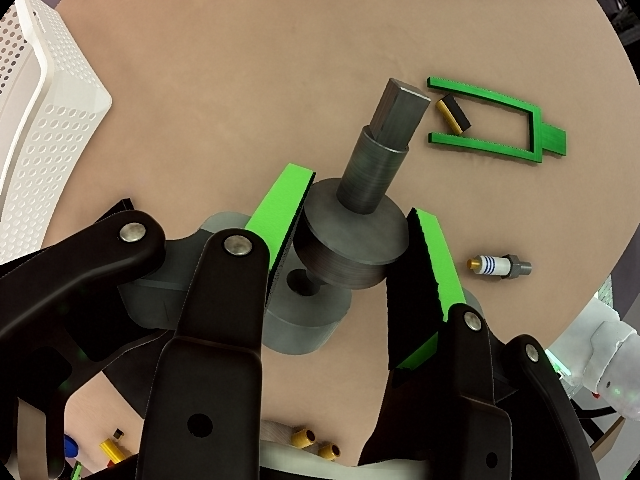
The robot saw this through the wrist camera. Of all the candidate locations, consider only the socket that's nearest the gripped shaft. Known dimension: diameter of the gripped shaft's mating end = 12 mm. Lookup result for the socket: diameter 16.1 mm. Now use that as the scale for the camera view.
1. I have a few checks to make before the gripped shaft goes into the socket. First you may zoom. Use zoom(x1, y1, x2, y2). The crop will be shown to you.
zoom(250, 200, 390, 340)
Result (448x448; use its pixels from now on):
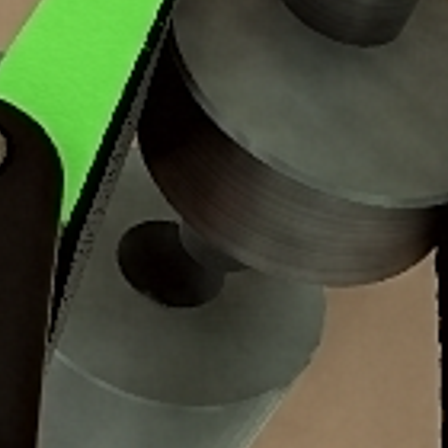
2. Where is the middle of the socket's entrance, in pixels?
x=171, y=262
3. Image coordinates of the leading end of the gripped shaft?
x=220, y=237
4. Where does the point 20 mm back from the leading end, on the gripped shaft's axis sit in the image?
x=265, y=148
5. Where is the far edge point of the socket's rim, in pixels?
x=188, y=227
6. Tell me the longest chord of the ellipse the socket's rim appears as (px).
113
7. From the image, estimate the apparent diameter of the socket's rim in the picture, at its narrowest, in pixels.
82
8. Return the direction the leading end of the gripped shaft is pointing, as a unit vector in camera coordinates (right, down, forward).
[-0.27, 0.63, 0.73]
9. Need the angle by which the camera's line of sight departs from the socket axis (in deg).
43
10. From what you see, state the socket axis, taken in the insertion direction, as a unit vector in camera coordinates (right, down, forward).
[-0.32, 0.73, 0.60]
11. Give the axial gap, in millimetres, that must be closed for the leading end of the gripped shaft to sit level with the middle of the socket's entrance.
8 mm
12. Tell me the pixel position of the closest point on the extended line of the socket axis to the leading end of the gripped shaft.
x=187, y=227
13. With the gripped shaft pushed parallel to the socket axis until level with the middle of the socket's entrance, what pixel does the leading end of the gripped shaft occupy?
x=204, y=271
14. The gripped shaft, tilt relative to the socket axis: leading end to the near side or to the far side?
Far side
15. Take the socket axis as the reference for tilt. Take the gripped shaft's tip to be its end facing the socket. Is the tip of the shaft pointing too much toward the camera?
No
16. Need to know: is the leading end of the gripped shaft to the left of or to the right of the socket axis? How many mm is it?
5 mm right
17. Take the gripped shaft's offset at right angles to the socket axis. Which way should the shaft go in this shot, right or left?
It should go left.
